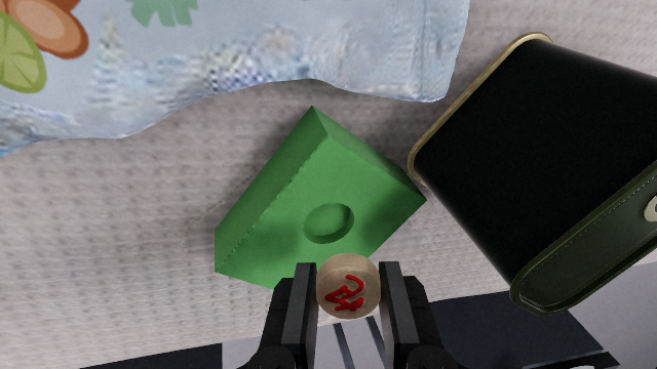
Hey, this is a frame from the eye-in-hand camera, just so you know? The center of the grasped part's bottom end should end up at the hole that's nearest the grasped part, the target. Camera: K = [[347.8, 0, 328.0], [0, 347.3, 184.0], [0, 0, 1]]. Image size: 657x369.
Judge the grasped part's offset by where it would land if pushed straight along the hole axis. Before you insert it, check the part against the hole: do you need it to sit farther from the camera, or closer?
Farther

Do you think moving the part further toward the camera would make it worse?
Yes

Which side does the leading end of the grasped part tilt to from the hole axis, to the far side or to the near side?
far side

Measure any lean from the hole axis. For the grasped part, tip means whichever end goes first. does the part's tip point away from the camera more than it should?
yes

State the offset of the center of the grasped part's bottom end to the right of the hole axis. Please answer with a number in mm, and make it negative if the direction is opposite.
-0.5

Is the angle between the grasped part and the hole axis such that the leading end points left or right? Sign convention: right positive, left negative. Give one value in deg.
12

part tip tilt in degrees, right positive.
12

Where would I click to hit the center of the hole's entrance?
(328, 224)

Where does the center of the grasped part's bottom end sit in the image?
(347, 277)

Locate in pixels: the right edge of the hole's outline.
(353, 214)

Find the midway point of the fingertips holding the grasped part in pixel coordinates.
(348, 294)

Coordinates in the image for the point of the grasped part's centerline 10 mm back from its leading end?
(348, 295)

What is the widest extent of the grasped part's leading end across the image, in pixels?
62 px

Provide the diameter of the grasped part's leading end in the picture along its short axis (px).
51 px

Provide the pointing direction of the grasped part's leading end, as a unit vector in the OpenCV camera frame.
[0.04, -0.38, 0.93]

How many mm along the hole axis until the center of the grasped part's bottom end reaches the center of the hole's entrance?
37.3 mm

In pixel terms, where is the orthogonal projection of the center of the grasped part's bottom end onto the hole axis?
(352, 286)

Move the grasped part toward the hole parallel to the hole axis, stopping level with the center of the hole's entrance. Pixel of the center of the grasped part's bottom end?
(324, 215)
